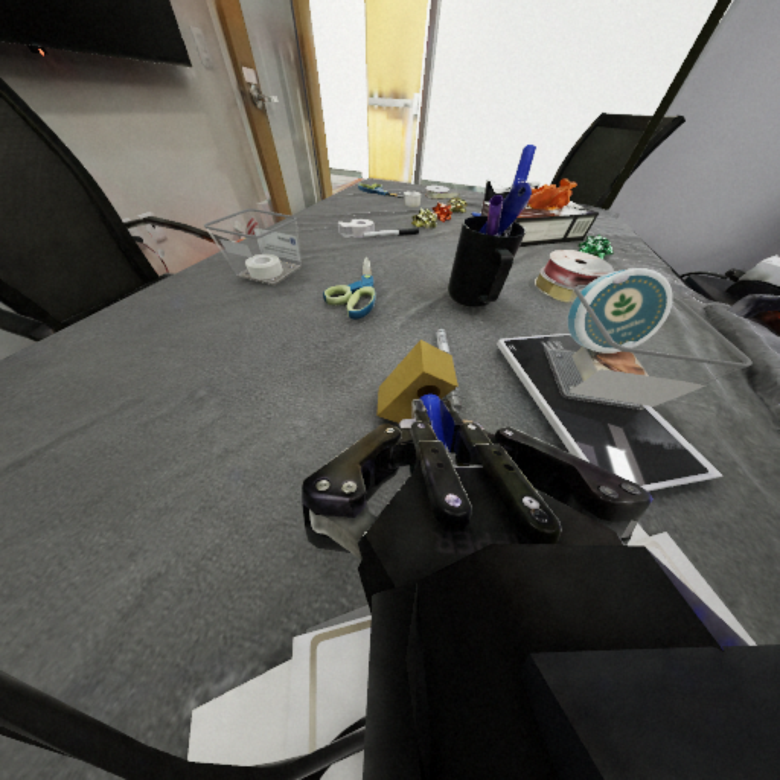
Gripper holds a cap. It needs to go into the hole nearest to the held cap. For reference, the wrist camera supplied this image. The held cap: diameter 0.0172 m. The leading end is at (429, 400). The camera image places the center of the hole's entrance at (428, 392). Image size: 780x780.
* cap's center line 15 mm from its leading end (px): (430, 415)
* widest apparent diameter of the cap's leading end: 21 px
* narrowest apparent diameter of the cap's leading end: 12 px
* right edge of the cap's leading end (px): (439, 399)
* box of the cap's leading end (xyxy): [418, 393, 439, 406]
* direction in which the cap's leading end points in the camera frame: [0.01, -0.78, 0.63]
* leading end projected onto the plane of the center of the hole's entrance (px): (428, 394)
